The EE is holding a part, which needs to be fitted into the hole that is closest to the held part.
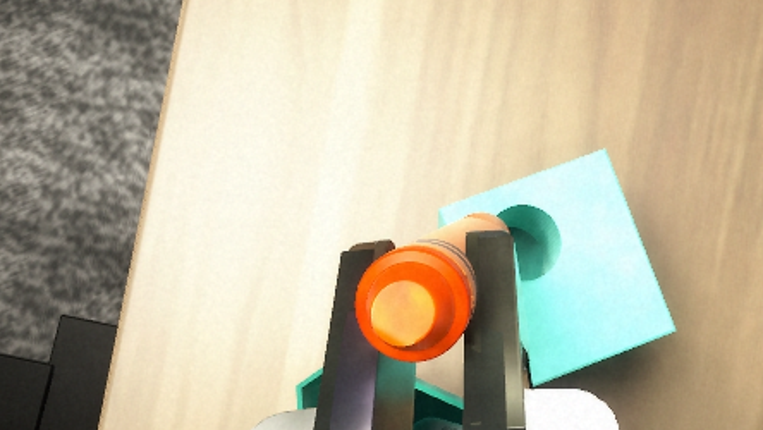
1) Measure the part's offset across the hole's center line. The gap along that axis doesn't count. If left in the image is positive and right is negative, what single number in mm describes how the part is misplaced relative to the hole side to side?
+10.6 mm

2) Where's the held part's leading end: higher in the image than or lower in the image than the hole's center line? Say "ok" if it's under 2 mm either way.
ok

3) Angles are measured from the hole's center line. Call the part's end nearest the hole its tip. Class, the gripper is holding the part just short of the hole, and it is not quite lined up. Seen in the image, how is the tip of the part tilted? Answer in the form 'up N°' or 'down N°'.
up 12°

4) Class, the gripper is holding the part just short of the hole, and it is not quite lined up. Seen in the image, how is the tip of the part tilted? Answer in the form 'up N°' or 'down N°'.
up 12°

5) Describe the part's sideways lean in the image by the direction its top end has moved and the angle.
Left, 8°

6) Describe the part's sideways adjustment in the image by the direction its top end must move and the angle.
Right, 8°

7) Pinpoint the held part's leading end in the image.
(481, 241)

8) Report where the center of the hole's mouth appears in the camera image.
(523, 242)

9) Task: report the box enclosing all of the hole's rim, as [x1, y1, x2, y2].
[485, 204, 561, 280]

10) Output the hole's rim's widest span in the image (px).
77 px

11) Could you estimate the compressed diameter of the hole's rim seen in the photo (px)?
76 px

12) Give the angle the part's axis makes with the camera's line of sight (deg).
6 deg

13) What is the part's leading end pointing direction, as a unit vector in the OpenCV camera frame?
[0.05, -0.12, 0.99]

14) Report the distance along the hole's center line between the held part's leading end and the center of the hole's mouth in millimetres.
Can't tell exactly from nearly end-on: probably 0 to 24 mm. A side view would help.

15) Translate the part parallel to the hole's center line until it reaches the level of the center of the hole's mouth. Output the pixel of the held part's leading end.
(480, 244)

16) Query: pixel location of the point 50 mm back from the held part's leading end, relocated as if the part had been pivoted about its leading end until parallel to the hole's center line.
(497, 205)
